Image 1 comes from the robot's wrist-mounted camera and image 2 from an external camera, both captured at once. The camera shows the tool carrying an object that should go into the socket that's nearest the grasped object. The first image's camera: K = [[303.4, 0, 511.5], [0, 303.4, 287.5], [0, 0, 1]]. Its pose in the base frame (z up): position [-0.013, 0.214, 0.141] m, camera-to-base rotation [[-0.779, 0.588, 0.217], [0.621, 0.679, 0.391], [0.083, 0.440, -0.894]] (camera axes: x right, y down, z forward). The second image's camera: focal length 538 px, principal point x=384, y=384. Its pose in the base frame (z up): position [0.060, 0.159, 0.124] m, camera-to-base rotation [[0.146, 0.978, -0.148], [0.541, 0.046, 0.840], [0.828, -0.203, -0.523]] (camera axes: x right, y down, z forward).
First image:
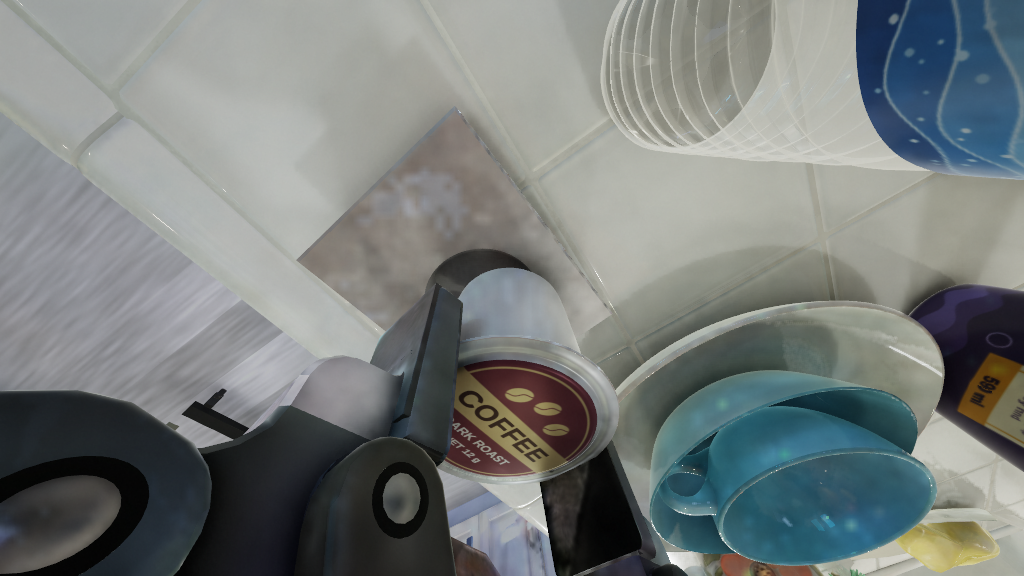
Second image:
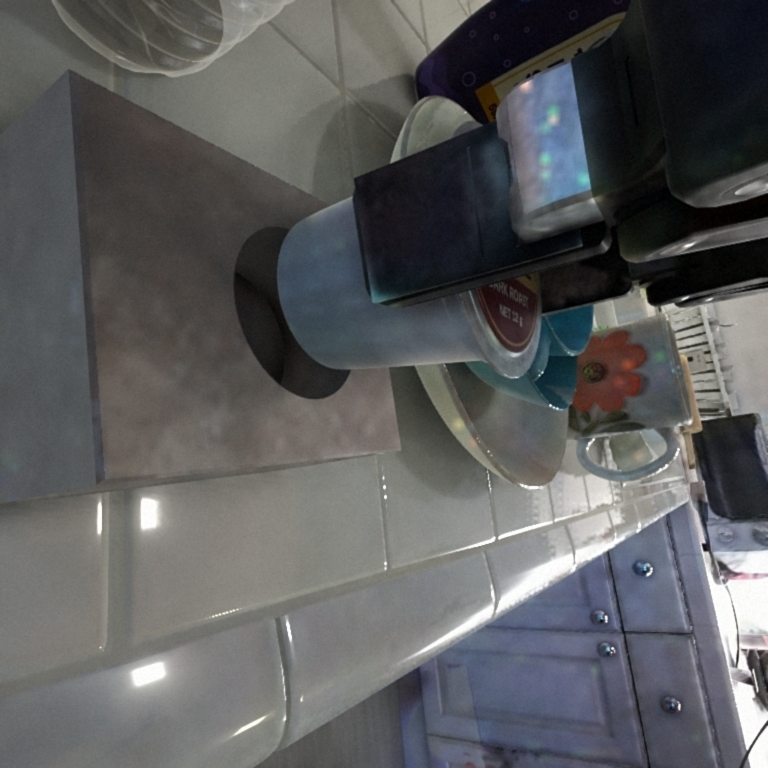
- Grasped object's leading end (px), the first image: x=509, y=312
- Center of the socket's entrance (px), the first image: x=483, y=303
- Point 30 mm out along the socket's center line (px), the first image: x=483, y=357
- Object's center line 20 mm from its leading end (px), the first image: x=508, y=350
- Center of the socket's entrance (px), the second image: x=302, y=312
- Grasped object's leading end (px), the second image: x=327, y=295
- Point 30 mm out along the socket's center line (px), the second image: x=411, y=273
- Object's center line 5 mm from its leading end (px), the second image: x=343, y=291
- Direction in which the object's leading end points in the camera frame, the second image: [-0.83, 0.10, 0.54]
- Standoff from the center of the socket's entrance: 0.2 cm
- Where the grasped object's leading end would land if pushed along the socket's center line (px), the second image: x=321, y=297
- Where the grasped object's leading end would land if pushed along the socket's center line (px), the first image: x=508, y=309

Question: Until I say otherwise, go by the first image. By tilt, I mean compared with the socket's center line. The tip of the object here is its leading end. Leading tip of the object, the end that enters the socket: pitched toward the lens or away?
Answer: Toward the lens

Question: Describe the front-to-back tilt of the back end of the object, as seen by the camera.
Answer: Leaning away from the camera

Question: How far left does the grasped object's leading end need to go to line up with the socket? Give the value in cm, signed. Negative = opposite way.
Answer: 0.9

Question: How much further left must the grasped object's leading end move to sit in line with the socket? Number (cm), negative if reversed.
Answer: 0.9

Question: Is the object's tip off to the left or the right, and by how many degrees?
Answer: The right, 5°

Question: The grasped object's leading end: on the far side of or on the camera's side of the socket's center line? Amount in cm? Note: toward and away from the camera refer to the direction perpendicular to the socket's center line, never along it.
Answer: 0.3 cm to the far side

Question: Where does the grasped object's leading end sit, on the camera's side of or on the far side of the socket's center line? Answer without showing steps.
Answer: Far side
